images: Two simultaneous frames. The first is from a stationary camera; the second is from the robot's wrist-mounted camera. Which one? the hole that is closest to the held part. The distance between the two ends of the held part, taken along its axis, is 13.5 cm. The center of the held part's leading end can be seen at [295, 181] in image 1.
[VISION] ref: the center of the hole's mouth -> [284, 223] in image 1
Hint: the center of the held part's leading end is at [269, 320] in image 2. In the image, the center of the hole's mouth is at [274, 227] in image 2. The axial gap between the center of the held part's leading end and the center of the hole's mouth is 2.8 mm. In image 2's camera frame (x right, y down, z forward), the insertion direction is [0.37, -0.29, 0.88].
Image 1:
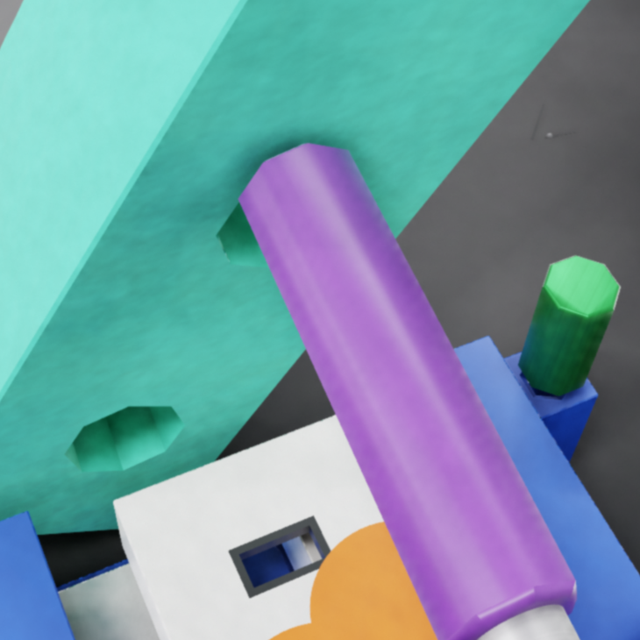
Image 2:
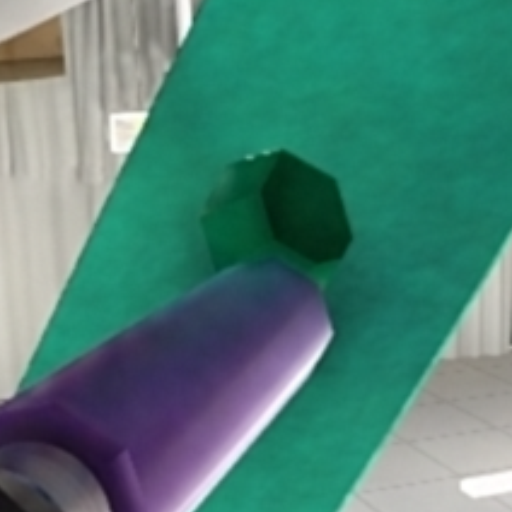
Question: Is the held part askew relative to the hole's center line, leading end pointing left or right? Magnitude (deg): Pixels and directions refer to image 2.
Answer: 0°
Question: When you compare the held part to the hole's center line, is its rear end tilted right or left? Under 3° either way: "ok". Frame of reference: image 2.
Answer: ok
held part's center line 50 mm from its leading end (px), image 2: [148, 422]
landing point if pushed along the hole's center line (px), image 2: [274, 316]
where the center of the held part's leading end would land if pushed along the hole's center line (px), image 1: [289, 168]
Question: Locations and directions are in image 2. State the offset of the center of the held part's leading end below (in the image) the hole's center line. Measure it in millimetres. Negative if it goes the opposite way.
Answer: 13
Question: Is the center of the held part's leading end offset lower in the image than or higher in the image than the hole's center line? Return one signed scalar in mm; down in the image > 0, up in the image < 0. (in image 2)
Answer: 13
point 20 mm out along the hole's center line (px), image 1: [328, 319]
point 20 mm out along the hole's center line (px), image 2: [237, 247]
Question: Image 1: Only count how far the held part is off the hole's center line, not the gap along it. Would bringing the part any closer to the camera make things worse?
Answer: Yes
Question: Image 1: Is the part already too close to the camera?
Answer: Yes
